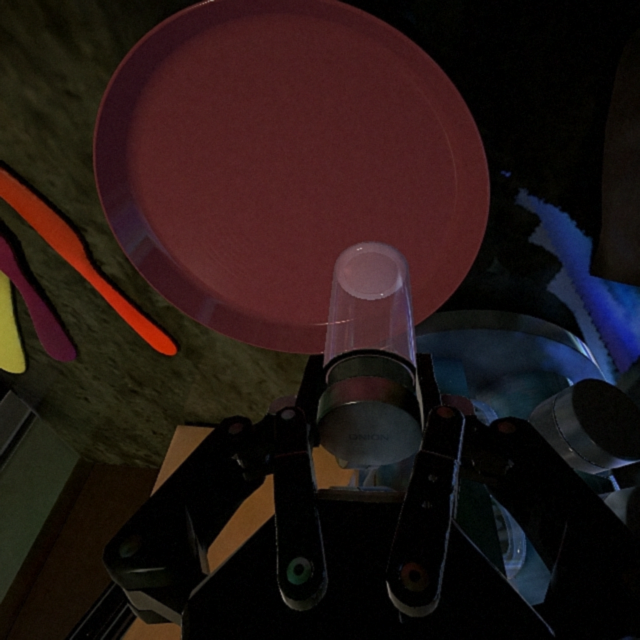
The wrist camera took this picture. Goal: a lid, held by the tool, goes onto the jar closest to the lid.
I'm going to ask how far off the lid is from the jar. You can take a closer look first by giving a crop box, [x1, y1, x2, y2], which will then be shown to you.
[280, 310, 450, 480]
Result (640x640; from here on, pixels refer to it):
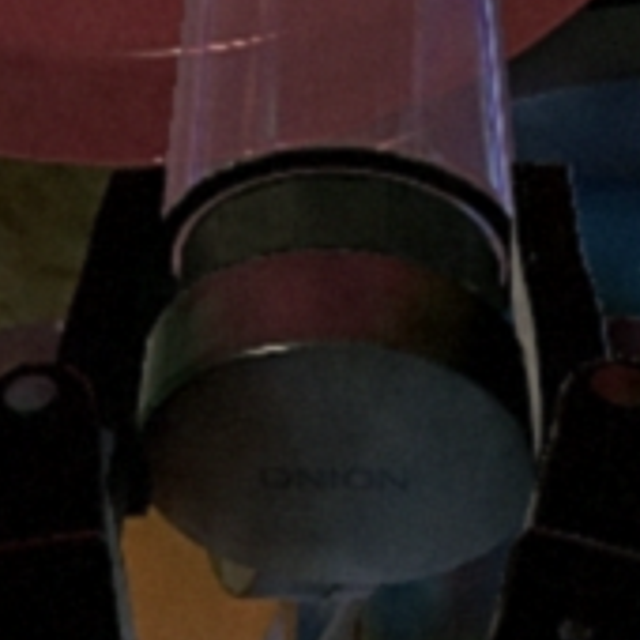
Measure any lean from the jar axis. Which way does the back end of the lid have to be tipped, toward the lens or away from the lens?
Away from the lens
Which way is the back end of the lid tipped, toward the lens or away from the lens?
Toward the lens
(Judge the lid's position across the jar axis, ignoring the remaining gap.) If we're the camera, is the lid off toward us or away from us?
away from us
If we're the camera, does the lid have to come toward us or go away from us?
toward us
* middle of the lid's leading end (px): (334, 380)
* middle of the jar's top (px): (336, 341)
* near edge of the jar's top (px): (337, 242)
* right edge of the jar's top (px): (505, 347)
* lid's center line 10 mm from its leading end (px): (332, 454)
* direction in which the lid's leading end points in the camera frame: [0.11, -0.62, 0.77]
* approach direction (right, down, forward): [0.09, -0.72, 0.69]
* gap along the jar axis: 3.2 mm
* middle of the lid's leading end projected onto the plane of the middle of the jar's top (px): (334, 356)
